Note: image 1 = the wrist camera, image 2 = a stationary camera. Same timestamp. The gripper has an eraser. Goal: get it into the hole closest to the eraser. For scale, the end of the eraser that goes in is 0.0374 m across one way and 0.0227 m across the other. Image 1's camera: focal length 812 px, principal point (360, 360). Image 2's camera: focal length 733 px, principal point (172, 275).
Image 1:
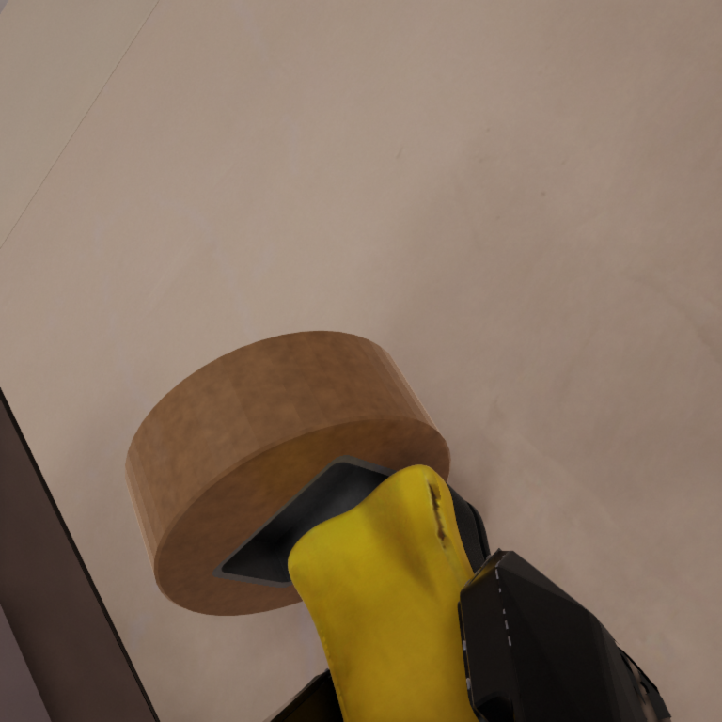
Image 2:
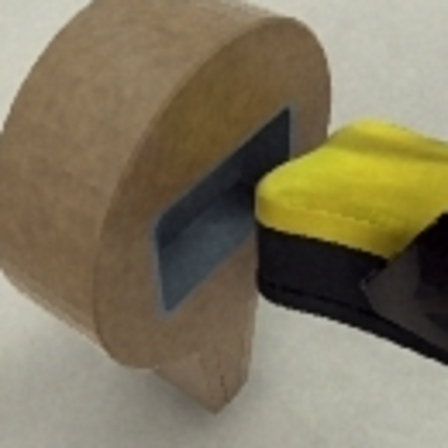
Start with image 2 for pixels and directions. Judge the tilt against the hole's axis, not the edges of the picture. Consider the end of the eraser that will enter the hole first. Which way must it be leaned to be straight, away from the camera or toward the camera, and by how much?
Toward the camera, 9°
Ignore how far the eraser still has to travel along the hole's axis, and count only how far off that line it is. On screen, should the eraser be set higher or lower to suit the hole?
lower
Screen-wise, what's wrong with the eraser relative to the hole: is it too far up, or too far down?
It's too far up on the screen.
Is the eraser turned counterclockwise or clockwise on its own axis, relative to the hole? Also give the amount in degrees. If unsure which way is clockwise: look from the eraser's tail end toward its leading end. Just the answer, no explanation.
clockwise, 11°
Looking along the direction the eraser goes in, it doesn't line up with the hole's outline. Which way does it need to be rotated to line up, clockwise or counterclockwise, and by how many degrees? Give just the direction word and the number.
counterclockwise 11
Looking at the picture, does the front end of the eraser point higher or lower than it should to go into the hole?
lower
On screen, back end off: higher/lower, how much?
Higher, 7°
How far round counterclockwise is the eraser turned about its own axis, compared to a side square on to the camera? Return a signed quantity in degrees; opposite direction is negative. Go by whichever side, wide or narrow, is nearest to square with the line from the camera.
34
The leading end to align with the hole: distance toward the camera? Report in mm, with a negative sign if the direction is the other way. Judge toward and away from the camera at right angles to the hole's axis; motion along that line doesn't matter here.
10.9
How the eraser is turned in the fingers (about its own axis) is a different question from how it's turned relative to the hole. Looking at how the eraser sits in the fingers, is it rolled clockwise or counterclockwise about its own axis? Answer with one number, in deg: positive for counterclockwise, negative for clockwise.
-3
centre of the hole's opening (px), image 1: (312, 526)
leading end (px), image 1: (376, 520)
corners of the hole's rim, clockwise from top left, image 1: (215, 572), (339, 458), (405, 481), (289, 583)
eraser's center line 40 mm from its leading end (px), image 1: (444, 692)
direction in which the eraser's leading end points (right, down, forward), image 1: [-0.29, -0.62, 0.73]
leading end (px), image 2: (299, 200)
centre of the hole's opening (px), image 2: (228, 209)
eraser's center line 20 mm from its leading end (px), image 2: (395, 231)
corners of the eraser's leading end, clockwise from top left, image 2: (245, 181), (347, 117), (343, 216), (250, 287)
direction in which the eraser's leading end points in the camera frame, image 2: [-0.72, -0.33, 0.61]
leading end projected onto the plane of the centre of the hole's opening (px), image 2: (268, 185)
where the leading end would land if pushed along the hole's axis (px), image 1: (362, 493)
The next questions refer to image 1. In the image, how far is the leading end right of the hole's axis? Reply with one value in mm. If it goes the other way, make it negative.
12.8
